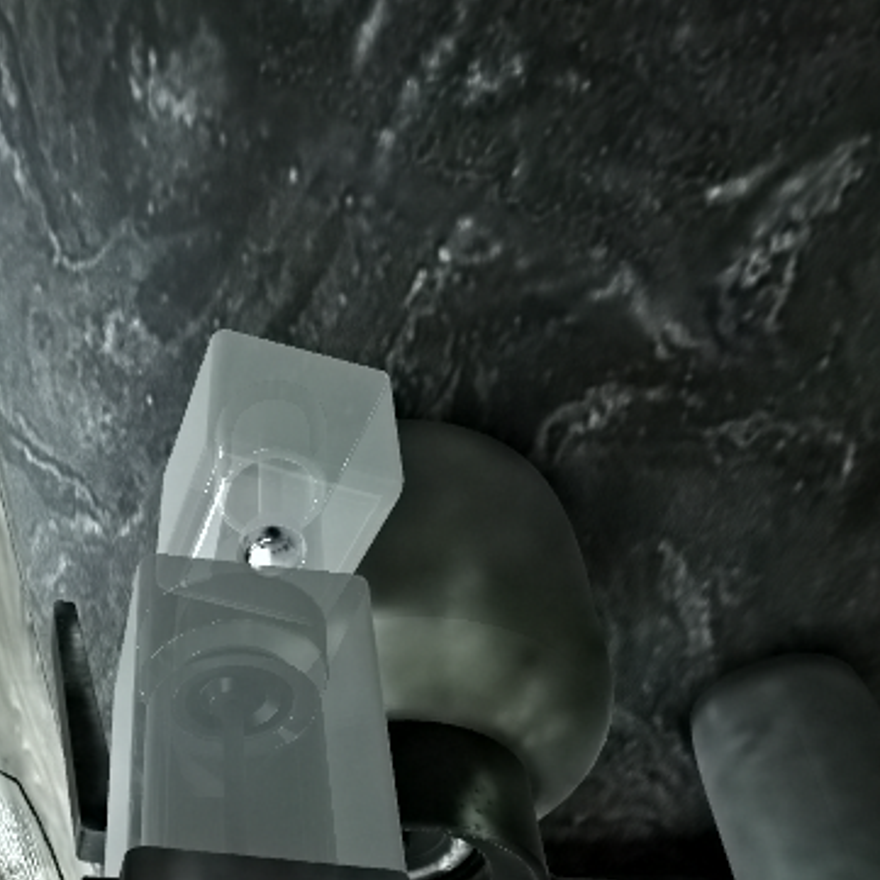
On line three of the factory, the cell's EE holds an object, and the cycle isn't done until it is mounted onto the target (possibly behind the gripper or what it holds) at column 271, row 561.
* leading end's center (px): (230, 640)
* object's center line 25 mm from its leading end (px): (233, 731)
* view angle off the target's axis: 40 degrees
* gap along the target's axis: 28.2 mm
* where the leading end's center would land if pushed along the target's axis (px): (232, 555)
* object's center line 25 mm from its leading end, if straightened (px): (228, 727)
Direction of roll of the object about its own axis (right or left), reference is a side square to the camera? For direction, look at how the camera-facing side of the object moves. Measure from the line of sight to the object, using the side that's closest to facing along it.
right
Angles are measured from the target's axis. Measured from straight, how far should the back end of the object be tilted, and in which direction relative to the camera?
3°, toward the camera
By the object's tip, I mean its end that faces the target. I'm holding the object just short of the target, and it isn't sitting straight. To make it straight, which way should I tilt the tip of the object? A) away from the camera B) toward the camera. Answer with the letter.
A
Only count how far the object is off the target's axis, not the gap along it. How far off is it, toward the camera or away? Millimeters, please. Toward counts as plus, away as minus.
+2.3 mm
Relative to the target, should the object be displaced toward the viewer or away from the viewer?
Away from the viewer
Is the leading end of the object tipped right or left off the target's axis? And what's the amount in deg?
2 degrees left
